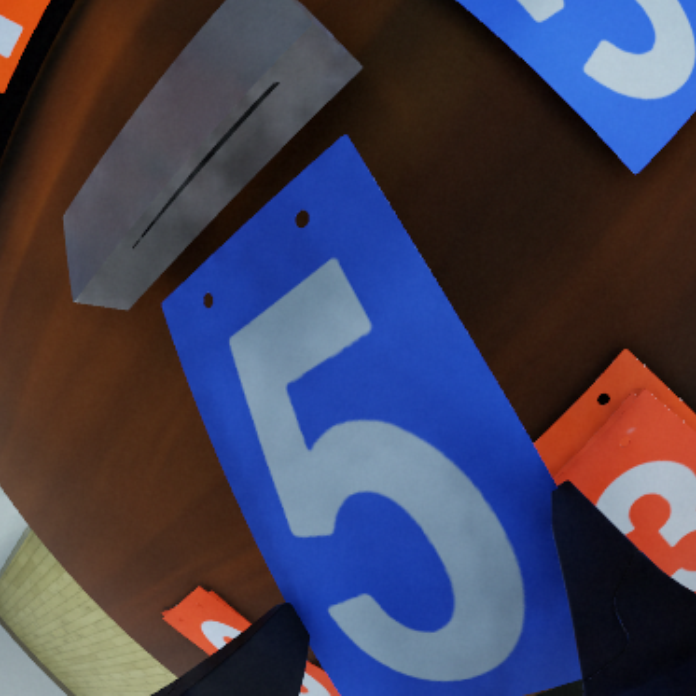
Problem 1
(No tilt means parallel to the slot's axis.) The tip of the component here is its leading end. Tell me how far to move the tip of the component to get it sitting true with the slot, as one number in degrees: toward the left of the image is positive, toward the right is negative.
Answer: -2°

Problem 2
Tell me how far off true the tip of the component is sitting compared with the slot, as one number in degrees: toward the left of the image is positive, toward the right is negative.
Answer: 2°

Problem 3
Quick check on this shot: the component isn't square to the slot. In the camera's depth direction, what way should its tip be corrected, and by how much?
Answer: Away from the camera, 4°

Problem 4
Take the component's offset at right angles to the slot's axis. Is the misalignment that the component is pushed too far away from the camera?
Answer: No

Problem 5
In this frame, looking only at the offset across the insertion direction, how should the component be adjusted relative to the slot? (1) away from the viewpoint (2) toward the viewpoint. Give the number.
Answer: 1

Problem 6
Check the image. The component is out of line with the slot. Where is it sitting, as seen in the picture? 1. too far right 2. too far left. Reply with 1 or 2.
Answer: 1

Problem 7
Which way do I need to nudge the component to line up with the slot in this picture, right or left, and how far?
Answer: Left, 5.6 mm
